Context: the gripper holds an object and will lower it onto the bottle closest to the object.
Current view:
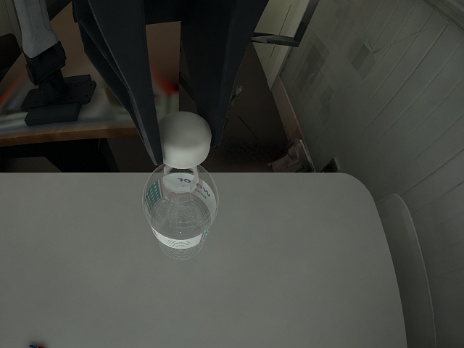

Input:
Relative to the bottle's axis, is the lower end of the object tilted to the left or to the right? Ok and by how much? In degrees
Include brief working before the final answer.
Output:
Lower end at [182, 145]
10 mm back along its center line: [183, 132]
If it were straight, that would be at [182, 133]
The difference has a component of 0.3 px to the right
At about 2.07 px/mm, that's 0.3 / 2.07 = 0.1 mm
Its back end leans asin(0.1 / 10) = 1° that way, so its lower end points to the left
Answer: left, 1°

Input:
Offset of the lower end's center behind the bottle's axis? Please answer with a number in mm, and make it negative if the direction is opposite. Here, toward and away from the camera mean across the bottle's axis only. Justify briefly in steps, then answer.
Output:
Lower end at [182, 145], bottle at [180, 171]
Gap along the axis ≈ 33.1 mm
Pushed straight on, it lands at [181, 176]
Its miss has a component of 4.6 px toward the viewer
Scale that way ≈ 1.36 px/mm
Offset = 4.6 / 1.36 = 3.4 mm
Answer: -3.4

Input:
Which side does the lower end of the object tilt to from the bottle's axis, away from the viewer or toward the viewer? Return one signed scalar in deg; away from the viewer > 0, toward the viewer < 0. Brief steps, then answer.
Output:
If it were straight, the object would be seen about 36° from end-on
It's seen about 38° from end-on
Its back end leans 38 - 36 = 2° away from the viewer, so its lower end points toward the viewer
Answer: -2
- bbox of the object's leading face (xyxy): [154, 125, 209, 168]
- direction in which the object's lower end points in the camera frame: [-0.22, 0.51, 0.83]
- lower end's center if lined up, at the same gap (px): [181, 140]
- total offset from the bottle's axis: 3.4 mm
